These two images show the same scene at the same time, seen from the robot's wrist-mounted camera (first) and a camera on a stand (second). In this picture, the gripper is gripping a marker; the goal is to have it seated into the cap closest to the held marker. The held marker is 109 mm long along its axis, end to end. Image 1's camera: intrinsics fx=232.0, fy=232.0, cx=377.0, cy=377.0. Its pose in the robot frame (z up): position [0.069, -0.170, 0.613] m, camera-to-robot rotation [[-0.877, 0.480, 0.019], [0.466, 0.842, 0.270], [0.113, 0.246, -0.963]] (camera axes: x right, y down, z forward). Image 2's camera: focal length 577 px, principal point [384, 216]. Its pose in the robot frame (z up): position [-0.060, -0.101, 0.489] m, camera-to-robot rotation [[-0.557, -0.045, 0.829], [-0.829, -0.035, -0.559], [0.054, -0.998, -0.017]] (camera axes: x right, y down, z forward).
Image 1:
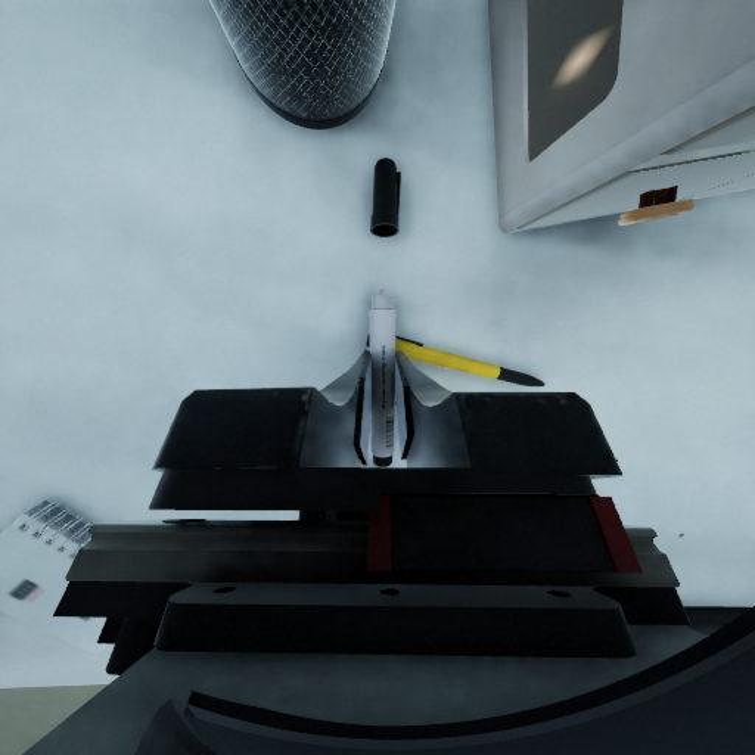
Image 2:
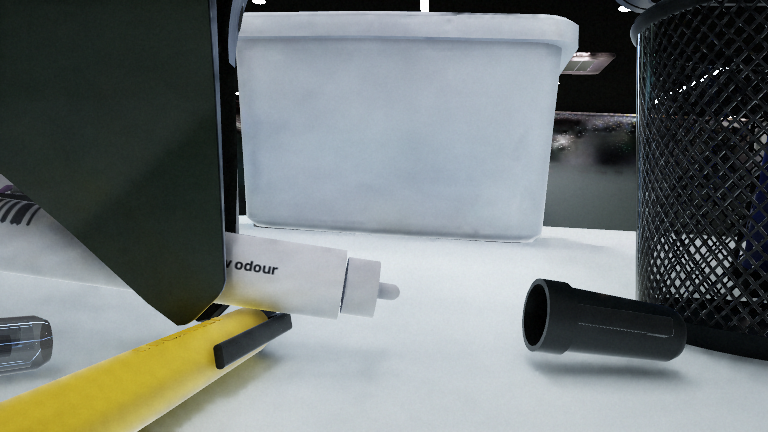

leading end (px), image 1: [383, 288]
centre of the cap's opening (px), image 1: [384, 230]
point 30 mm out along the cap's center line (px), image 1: [384, 286]
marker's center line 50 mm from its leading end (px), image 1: [383, 372]
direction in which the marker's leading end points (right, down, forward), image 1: [0.00, -0.99, -0.14]
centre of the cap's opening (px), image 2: [535, 314]
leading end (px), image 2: [399, 293]
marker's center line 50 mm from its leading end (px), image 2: [171, 259]
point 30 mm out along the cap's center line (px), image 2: [405, 295]
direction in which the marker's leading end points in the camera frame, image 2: [0.98, 0.16, 0.10]
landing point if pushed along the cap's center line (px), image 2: [534, 313]
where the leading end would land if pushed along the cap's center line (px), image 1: [383, 230]
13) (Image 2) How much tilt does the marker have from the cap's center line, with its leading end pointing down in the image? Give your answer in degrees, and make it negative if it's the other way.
0
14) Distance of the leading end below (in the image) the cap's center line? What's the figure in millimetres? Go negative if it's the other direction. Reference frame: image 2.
-0.2
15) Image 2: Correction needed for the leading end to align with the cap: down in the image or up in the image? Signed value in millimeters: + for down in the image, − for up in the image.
0.2
